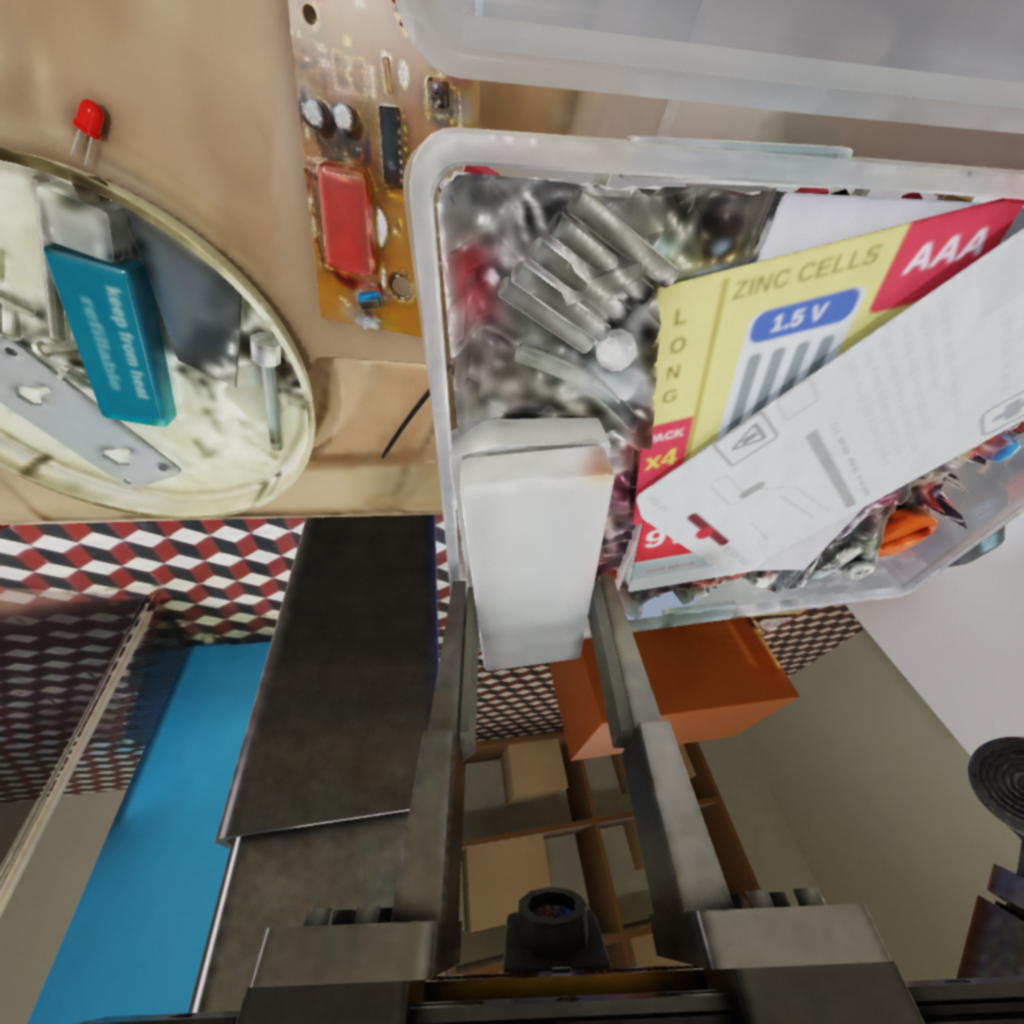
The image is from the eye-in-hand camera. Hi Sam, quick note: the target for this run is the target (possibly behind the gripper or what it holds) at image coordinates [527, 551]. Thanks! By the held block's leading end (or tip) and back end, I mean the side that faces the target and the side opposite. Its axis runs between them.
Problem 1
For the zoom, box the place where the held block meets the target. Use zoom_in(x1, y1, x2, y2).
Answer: zoom_in(420, 380, 730, 690)
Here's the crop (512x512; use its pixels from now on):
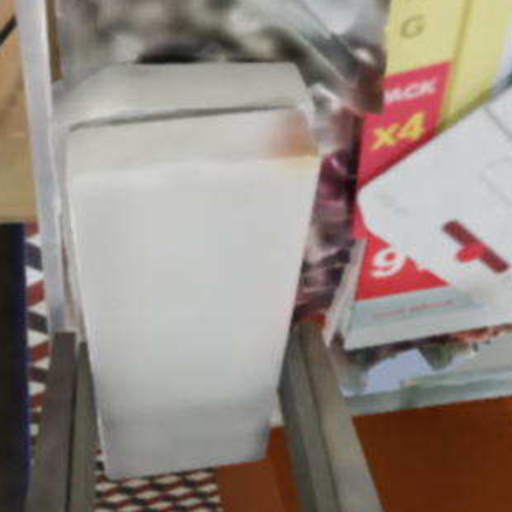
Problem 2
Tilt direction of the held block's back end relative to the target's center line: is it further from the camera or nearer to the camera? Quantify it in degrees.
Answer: Nearer, 4°
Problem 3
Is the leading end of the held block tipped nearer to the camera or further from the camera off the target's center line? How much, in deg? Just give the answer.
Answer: Further, 4°
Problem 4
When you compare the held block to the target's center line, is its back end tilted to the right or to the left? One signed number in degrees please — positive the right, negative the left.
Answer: -1
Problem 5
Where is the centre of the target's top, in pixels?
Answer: (177, 282)
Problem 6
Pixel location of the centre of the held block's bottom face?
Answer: (184, 308)
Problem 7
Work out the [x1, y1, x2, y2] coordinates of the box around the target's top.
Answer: [44, 93, 322, 404]
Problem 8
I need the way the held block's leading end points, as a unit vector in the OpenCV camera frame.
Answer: [-0.13, -0.66, 0.74]
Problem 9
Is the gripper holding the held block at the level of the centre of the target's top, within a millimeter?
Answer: No
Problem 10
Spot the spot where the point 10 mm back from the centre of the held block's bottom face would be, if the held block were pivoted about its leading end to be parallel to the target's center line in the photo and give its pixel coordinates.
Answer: (194, 354)
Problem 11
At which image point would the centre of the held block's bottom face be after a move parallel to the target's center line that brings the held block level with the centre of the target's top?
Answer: (178, 282)
